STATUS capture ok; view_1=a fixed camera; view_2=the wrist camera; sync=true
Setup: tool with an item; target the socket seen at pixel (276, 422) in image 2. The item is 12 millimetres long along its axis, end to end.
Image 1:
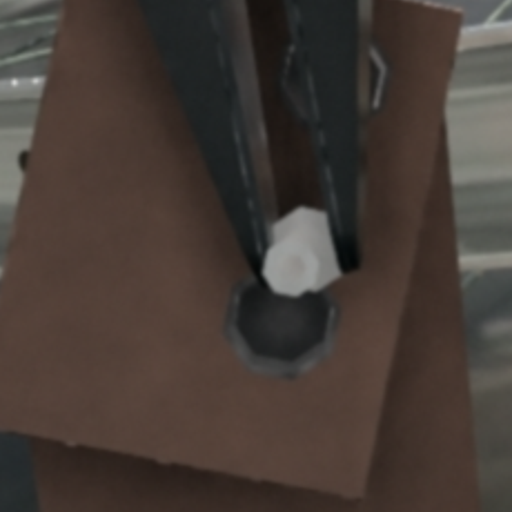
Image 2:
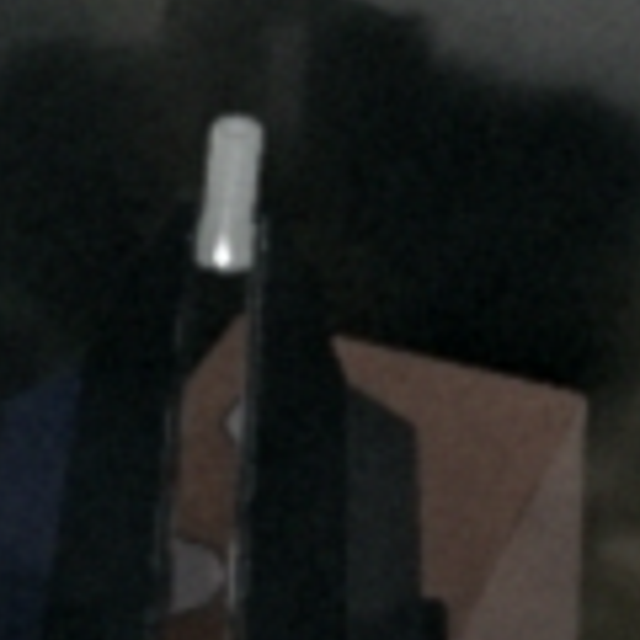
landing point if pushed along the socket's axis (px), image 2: [233, 473]
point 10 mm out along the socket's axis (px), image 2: [273, 328]
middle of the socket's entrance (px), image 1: [282, 320]
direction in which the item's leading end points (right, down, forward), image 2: [-0.11, 0.91, 0.40]
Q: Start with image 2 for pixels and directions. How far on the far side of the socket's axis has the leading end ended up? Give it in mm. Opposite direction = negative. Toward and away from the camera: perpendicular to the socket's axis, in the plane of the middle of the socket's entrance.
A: -6.8
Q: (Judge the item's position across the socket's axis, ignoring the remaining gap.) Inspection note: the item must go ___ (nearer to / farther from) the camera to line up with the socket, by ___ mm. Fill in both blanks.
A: Farther from, 6.8 mm
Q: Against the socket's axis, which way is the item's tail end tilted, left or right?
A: right
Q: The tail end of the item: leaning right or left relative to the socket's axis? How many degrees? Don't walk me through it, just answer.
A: 7° right
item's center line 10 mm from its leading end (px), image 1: [295, 263]
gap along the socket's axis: 22.0 mm
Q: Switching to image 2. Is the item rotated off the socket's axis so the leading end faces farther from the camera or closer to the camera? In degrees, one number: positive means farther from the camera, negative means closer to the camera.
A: -2
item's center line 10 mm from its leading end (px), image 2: [234, 152]
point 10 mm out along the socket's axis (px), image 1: [281, 333]
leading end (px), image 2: [223, 259]
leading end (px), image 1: [310, 246]
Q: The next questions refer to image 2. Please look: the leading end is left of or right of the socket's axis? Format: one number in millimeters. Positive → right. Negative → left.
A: -3.9
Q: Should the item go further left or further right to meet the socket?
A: right
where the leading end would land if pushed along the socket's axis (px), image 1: [307, 232]
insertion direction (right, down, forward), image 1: [-0.09, 0.04, 0.99]
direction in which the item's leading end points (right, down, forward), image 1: [0.02, -0.02, 1.00]
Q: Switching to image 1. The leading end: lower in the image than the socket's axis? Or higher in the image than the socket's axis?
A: higher
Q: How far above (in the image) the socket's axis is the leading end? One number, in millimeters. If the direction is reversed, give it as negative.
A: 7.6
